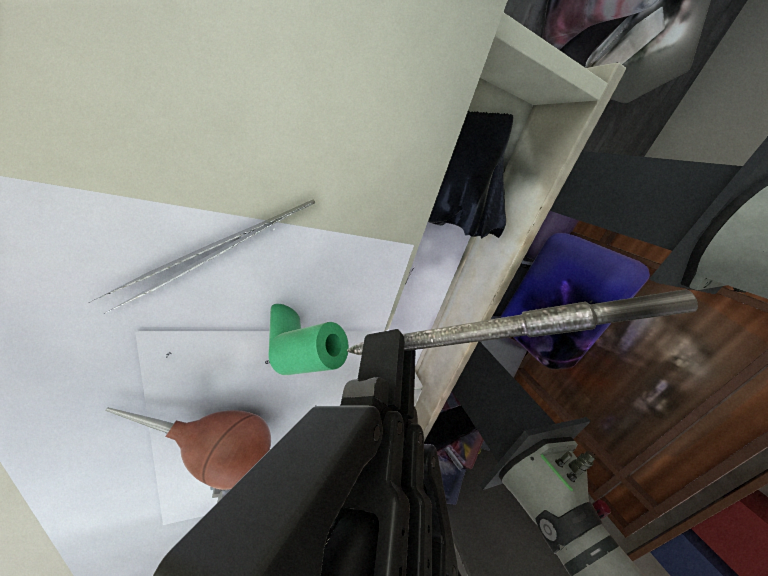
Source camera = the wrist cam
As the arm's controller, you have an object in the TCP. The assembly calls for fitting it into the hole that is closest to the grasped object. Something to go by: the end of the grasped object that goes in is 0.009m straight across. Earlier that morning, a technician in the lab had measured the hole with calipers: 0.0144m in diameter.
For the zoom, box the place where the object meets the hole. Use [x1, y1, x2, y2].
[290, 310, 390, 410]
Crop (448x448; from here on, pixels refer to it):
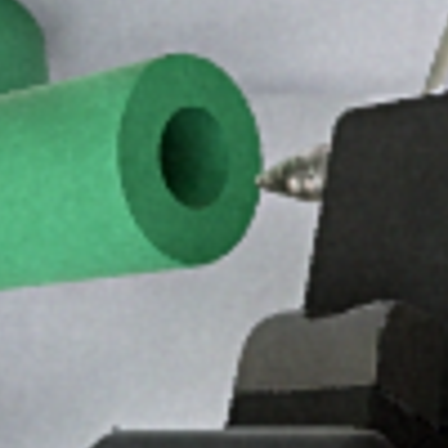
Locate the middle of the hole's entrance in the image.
(195, 156)
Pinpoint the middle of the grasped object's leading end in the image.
(257, 182)
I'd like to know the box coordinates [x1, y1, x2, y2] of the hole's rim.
[158, 106, 229, 209]
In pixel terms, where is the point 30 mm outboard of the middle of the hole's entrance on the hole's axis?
(367, 125)
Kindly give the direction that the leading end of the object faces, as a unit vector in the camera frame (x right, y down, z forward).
[-0.88, 0.22, 0.41]
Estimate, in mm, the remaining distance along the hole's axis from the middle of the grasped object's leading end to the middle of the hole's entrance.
12.3 mm
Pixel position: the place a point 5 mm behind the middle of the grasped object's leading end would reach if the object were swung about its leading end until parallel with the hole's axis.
(286, 177)
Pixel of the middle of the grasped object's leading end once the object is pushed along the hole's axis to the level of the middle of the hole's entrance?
(190, 193)
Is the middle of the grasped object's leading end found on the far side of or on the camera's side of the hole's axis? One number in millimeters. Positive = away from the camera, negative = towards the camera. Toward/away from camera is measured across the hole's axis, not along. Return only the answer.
-2.0
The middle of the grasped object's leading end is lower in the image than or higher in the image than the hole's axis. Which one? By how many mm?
4.8 mm lower
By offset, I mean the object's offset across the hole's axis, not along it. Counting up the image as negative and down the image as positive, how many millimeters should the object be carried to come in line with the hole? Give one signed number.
-4.8 mm
